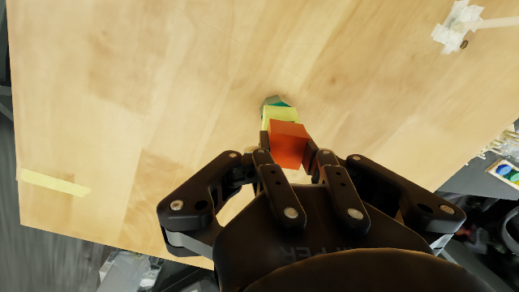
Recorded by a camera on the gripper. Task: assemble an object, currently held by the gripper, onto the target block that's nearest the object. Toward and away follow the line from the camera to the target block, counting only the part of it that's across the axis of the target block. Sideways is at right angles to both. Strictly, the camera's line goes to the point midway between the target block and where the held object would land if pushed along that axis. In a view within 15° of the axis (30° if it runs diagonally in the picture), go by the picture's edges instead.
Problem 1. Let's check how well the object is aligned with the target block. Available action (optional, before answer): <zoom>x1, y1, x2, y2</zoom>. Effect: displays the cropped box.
<zoom>220, 100, 320, 200</zoom>
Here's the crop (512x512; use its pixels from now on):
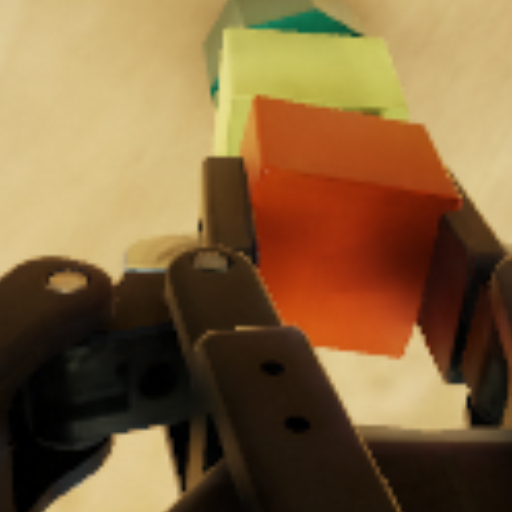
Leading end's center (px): (318, 185)
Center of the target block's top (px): (311, 172)
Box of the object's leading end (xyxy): [214, 91, 429, 267]
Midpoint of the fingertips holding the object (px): (319, 208)
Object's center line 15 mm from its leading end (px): (330, 227)
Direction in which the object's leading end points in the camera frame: [-0.03, -0.54, 0.84]
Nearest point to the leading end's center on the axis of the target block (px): (316, 184)
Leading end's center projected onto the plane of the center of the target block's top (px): (313, 172)
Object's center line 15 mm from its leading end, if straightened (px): (331, 219)
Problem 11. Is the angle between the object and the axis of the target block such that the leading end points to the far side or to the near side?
Near side
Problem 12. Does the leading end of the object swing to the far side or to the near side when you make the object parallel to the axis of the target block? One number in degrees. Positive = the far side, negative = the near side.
5.2
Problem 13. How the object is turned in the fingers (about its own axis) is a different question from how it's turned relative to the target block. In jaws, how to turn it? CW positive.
-8.7°
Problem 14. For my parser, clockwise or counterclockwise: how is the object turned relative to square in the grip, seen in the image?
clockwise
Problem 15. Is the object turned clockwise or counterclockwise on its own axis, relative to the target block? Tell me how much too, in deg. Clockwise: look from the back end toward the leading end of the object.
6.6 degrees clockwise
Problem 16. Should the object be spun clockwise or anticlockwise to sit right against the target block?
anticlockwise
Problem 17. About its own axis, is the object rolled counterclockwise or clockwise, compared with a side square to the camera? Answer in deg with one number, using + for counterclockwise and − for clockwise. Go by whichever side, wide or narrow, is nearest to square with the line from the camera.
-28.8
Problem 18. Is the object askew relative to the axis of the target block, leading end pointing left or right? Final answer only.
Right
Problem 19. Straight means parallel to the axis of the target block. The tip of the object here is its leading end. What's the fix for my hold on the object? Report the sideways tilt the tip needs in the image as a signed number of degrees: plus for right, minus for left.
-2.7°
